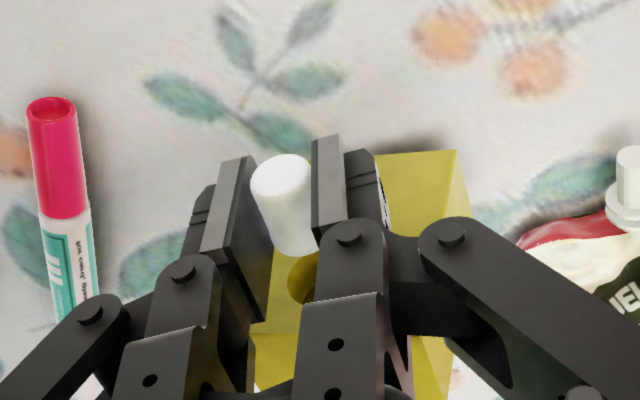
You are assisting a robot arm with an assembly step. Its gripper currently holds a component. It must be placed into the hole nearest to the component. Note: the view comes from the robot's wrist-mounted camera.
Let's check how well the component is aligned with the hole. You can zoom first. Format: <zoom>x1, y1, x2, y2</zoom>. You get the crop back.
<zoom>220, 140, 460, 380</zoom>
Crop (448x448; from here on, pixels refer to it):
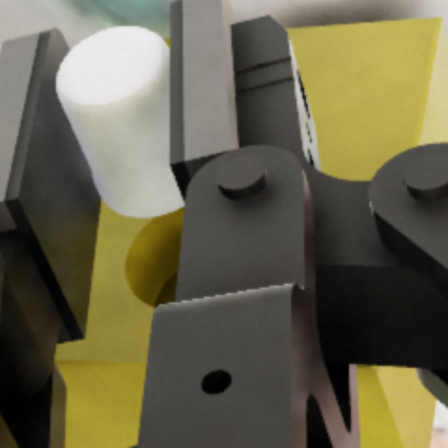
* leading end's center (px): (158, 169)
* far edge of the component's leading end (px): (140, 130)
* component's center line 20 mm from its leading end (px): (108, 61)
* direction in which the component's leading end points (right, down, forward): [0.28, 0.68, 0.67]
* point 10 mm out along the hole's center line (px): (173, 204)
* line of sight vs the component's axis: 46 degrees
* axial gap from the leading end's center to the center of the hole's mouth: 20.2 mm
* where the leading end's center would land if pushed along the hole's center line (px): (204, 267)
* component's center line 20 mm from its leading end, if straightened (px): (105, 56)
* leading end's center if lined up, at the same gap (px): (149, 153)

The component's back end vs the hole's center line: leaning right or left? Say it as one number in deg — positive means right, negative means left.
0

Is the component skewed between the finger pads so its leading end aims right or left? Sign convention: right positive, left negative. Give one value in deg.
0

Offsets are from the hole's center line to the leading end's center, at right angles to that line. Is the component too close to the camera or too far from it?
Too close

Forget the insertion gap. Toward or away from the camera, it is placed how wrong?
Too much toward the camera

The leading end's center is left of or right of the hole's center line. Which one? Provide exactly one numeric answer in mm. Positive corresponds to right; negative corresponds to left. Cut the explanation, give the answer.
0.1

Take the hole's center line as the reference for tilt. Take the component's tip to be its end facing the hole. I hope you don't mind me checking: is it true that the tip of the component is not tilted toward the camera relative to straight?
Yes

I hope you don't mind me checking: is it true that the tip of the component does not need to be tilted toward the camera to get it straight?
No
